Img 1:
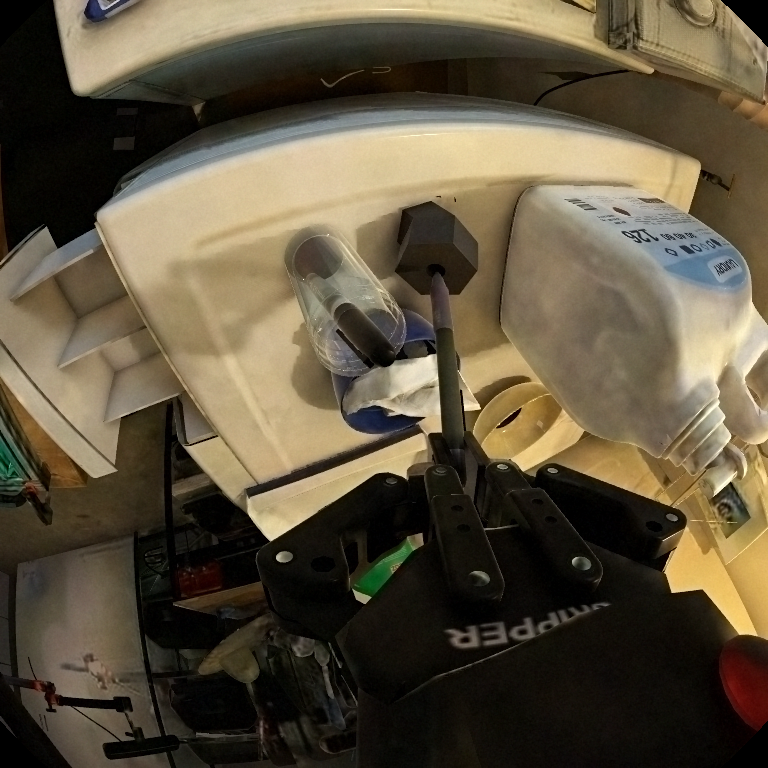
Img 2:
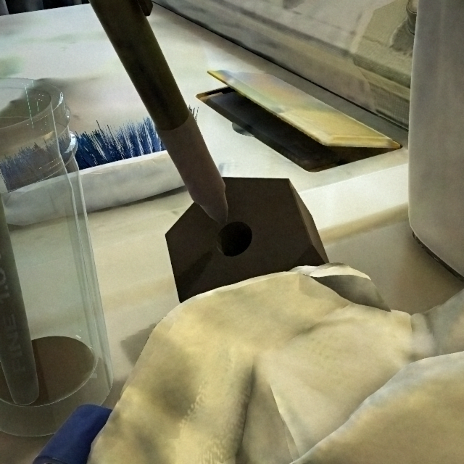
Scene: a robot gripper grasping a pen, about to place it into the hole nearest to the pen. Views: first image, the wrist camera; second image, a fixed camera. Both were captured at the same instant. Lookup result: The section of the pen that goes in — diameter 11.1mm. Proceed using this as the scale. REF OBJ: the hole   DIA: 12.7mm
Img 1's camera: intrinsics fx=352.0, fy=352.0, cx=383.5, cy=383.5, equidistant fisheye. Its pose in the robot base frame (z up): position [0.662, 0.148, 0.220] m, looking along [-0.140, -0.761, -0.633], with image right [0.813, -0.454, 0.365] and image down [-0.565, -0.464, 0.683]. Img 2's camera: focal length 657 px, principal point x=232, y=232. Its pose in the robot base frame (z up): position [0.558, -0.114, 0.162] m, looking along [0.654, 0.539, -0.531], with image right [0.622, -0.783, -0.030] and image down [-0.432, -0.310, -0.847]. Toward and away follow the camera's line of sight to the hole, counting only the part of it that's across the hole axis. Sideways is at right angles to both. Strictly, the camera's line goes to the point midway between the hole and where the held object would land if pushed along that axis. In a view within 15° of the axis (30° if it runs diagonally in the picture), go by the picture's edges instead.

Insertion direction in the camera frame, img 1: [0.17, -0.88, 0.43]
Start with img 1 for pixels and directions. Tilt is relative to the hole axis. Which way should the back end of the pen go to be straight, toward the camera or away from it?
Away from the camera, by 3°.
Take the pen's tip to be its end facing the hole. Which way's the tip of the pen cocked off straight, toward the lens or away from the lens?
Away
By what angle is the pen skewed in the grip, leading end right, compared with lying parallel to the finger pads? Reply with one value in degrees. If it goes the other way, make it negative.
1
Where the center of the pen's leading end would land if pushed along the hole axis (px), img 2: x=230, y=229
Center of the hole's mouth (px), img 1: x=435, y=270
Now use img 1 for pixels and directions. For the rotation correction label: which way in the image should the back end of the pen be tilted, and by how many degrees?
Left, 9°
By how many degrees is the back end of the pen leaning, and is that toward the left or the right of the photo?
9°, toward the right.
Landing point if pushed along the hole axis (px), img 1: x=437, y=266
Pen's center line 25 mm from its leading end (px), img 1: x=440, y=302
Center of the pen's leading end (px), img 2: x=223, y=221
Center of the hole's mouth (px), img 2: x=234, y=238
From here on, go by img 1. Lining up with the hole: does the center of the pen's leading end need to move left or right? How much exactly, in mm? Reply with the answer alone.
1 mm left
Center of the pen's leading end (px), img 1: x=436, y=273
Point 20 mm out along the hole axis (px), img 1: x=432, y=293
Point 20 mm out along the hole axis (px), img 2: x=209, y=210
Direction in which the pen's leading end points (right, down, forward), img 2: [0.28, 0.57, 0.77]
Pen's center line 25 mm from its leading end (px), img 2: x=198, y=171
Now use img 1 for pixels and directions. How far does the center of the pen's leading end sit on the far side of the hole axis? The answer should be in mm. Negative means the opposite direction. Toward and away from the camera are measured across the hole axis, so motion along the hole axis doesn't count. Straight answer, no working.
-4
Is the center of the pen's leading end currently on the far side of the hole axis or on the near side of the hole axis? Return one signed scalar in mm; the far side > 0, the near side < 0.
-4
